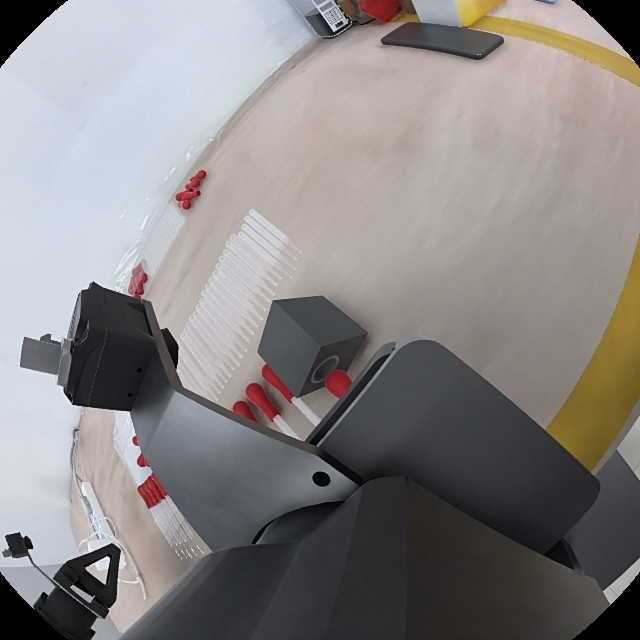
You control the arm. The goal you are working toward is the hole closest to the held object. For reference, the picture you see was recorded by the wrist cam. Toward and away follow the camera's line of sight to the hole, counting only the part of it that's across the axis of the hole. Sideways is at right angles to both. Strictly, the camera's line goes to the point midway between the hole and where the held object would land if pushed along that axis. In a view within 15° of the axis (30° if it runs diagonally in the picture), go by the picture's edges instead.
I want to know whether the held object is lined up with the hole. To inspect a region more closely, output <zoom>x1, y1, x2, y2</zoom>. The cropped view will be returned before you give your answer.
<zoom>300, 320, 400, 420</zoom>
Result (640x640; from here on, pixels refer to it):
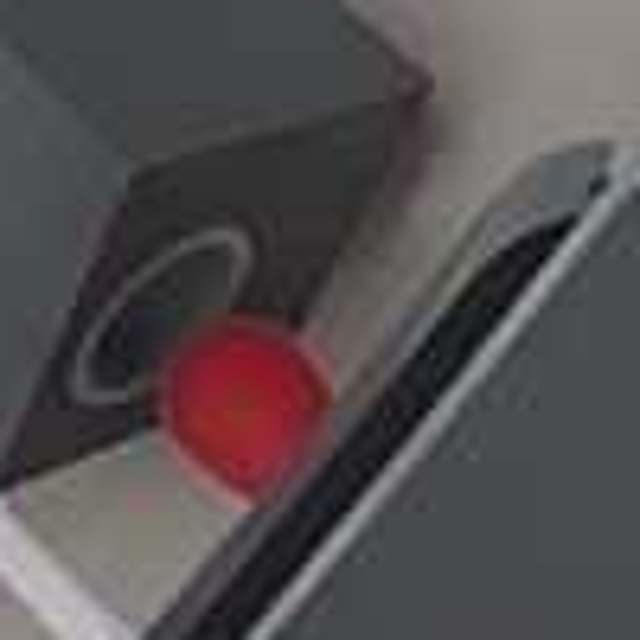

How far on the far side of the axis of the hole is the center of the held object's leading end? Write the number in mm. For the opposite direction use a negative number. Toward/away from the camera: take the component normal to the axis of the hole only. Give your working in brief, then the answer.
Leading end at [189, 346], hole at [163, 318]
Gap along the axis ≈ 0.9 mm
Pushed straight in, it lands at [183, 340]
Its miss has a component of 29.7 px farther from the camera
Scale that way ≈ 4.06 px/mm
Offset = 29.7 / 4.06 = 7.3 mm
So: 7.3

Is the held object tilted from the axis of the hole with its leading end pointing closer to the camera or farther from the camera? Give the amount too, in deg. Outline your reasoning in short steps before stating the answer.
If it were straight, the held object would be seen about 68° from end-on
It's seen about 62° from end-on
Its tail end leans 68 - 62 = 6° closer to the camera, so its leading end points farther from the camera
So: farther, 6°

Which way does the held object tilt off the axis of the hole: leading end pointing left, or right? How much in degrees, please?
right, 1°
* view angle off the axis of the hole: 67°
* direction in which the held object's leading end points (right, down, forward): [-0.60, -0.53, 0.60]
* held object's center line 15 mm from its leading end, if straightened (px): [295, 450]
